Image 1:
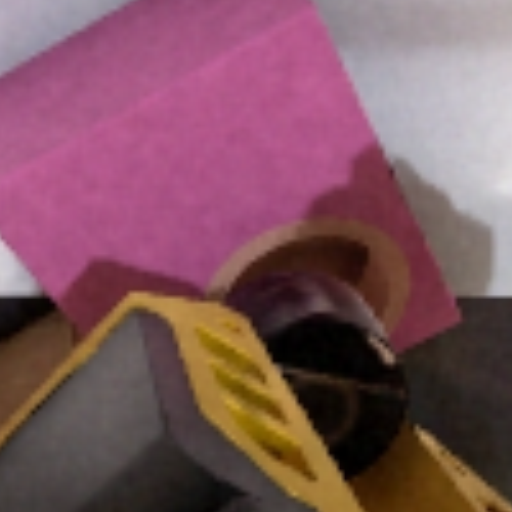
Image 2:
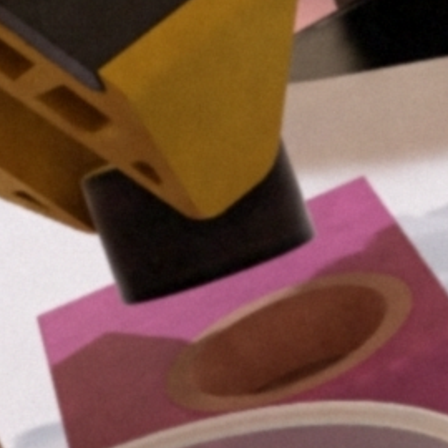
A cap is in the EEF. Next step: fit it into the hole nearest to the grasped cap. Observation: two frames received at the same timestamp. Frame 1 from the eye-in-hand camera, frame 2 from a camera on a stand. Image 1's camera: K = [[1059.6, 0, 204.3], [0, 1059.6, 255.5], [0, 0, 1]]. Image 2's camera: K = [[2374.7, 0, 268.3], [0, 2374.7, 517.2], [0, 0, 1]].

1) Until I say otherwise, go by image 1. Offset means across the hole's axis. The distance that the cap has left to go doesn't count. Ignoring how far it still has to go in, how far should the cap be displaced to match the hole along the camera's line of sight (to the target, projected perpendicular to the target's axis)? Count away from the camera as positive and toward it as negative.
+3.9 mm
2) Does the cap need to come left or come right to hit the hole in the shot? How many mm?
Right, 5.8 mm
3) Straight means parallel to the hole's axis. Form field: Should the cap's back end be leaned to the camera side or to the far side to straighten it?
The back end should be leaned 16° to the far side.
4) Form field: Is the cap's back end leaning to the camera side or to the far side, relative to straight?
The back end leans 16° to the camera side.
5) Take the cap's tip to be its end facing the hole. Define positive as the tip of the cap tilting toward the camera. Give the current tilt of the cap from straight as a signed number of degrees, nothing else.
-16
